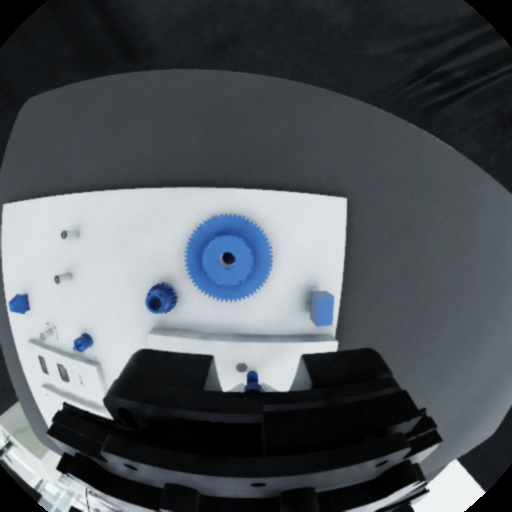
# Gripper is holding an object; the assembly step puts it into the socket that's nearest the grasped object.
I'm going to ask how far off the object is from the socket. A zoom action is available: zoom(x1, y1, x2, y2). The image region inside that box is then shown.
zoom(190, 330, 290, 430)
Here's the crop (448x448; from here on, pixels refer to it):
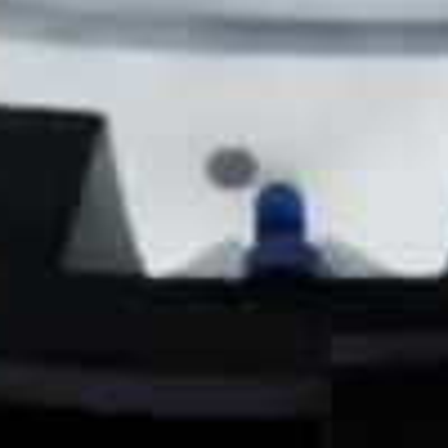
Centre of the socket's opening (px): (231,168)
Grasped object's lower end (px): (279,200)
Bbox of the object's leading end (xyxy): [255, 180, 303, 220]
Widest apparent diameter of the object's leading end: 49 px
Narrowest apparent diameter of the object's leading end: 39 px
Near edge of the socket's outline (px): (230,147)
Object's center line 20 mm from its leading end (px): (281,265)
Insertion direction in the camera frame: [-0.05, -0.07, 1.00]
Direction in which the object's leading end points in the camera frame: [-0.03, -0.04, 1.00]
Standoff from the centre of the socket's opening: 2 mm
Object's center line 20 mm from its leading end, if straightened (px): (284,269)
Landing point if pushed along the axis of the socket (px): (279,194)

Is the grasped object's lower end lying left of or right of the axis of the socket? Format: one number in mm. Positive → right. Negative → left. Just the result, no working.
+8

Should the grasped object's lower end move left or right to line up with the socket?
Left

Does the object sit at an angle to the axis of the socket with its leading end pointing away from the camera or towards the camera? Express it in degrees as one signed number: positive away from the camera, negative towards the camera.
+2.2

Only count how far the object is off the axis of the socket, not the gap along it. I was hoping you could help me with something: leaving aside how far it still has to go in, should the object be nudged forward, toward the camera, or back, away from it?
forward

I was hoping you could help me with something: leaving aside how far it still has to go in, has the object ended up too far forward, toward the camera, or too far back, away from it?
back
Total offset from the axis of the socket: 10 mm
